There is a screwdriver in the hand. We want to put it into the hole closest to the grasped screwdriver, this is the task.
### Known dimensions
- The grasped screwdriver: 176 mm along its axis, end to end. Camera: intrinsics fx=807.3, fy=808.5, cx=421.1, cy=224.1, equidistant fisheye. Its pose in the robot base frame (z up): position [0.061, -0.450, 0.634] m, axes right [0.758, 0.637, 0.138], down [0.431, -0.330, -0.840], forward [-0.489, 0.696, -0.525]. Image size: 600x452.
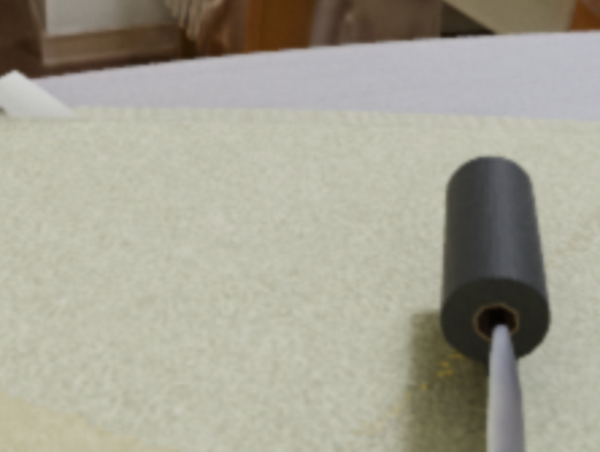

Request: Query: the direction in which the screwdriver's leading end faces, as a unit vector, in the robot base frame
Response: [-0.60, 0.80, 0.01]
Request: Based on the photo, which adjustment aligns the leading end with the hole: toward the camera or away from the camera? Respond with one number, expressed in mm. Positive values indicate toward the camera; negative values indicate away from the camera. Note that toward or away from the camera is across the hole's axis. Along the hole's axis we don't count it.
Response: -4.2
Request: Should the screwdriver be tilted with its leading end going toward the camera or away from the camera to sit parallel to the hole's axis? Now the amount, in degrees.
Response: away, 0.2°
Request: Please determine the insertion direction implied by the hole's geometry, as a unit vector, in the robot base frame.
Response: [-0.61, 0.80, 0.00]
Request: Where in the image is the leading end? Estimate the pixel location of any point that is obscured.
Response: (501, 329)
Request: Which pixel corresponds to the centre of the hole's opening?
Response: (495, 322)
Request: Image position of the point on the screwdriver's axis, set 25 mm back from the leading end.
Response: (504, 429)
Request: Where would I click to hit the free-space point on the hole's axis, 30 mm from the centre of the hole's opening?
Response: (499, 437)
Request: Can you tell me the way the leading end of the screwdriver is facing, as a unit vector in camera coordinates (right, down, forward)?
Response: [0.06, -0.53, 0.85]
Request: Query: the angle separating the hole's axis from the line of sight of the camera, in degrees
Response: 38.6°
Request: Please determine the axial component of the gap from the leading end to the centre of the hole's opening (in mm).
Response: 7.3 mm
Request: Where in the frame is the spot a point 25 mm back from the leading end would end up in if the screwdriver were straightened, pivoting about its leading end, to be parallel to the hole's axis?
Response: (505, 429)
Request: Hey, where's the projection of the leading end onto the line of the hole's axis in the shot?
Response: (496, 347)
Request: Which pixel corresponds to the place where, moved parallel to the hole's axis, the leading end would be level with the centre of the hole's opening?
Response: (499, 305)
